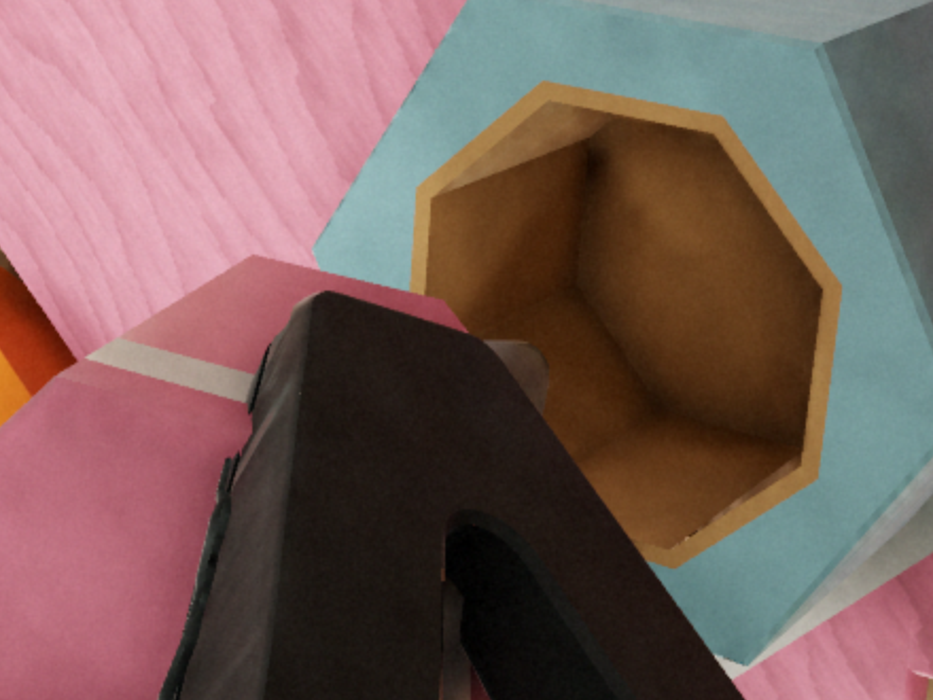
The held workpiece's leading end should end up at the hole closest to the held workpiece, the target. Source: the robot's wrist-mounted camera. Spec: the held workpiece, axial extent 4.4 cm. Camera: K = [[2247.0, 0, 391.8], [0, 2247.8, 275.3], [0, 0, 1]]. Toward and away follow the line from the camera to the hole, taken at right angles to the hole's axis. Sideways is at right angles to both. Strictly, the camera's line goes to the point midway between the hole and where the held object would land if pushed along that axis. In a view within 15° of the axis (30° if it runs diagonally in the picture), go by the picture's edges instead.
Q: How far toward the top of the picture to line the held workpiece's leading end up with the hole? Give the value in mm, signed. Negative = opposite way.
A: 0
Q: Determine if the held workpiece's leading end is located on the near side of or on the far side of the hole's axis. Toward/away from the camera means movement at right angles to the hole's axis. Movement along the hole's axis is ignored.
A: near side
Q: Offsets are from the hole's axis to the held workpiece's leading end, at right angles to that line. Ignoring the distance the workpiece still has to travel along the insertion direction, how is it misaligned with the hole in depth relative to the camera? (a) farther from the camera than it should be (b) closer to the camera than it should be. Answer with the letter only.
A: b
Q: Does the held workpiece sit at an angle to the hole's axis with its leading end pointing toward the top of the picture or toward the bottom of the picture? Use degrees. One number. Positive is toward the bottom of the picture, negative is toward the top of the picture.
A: -7
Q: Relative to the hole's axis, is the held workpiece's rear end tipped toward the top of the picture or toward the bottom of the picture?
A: down
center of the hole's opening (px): [609, 327]
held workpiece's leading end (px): [525, 366]
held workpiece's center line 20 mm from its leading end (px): [378, 488]
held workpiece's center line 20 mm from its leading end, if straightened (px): [368, 450]
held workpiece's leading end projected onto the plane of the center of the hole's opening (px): [621, 315]
